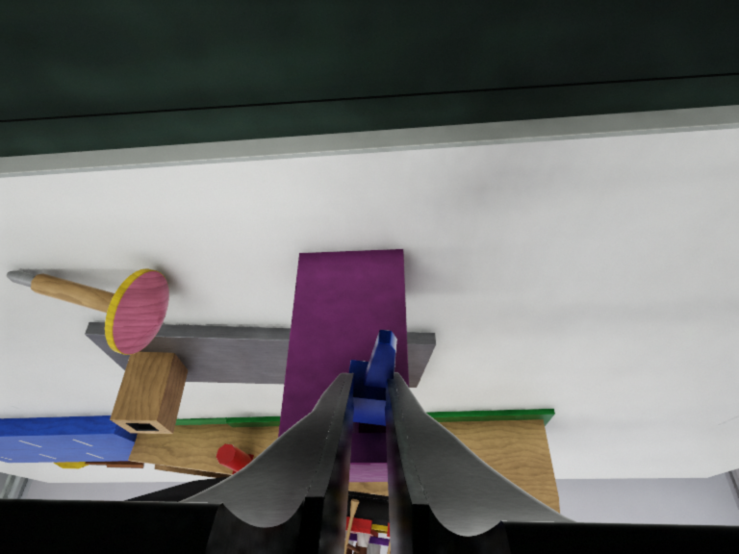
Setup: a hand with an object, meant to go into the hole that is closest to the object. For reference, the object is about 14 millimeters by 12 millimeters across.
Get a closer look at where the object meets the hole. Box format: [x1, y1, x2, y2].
[320, 360, 440, 480]
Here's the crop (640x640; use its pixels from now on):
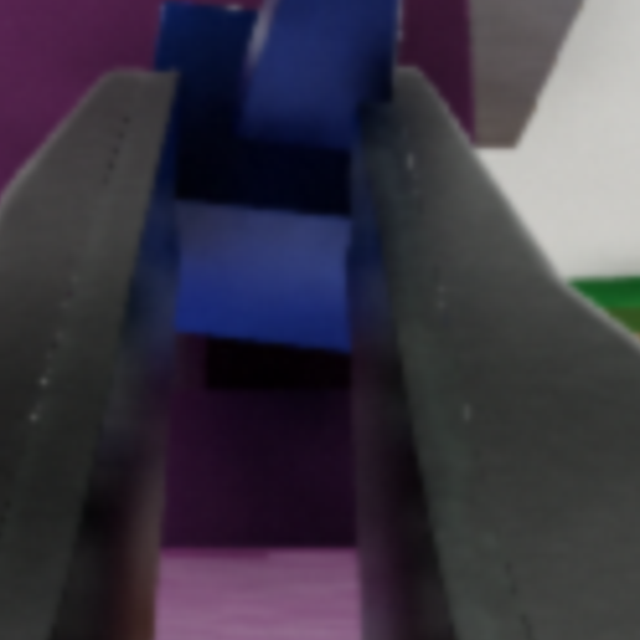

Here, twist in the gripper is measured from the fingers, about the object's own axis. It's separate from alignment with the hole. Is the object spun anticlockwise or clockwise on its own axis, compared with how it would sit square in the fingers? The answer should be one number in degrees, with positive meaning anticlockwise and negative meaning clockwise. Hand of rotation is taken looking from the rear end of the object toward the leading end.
-6

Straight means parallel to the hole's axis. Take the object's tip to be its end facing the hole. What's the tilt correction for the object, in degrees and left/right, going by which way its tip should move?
4° right

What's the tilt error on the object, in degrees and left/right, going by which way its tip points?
4° left

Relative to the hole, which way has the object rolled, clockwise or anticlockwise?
clockwise

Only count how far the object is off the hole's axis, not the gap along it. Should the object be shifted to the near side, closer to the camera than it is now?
Yes

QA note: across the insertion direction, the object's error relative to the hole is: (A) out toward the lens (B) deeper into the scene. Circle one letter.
B

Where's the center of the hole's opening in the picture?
(280, 279)

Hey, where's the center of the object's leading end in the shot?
(274, 252)

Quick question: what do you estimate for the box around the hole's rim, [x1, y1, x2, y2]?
[154, 172, 406, 391]

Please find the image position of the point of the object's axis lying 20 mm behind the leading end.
(270, 149)

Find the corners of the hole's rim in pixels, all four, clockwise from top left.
(161, 176), (401, 172), (406, 388), (154, 391)

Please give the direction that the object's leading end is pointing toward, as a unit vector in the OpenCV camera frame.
[0.02, 0.55, 0.83]

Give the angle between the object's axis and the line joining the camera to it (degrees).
17

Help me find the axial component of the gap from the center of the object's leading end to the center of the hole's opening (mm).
0.7

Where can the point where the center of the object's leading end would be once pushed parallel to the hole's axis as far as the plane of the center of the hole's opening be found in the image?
(275, 255)

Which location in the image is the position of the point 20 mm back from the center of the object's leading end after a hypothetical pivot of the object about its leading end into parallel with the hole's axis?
(250, 154)

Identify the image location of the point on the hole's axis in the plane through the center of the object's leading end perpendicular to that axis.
(280, 276)
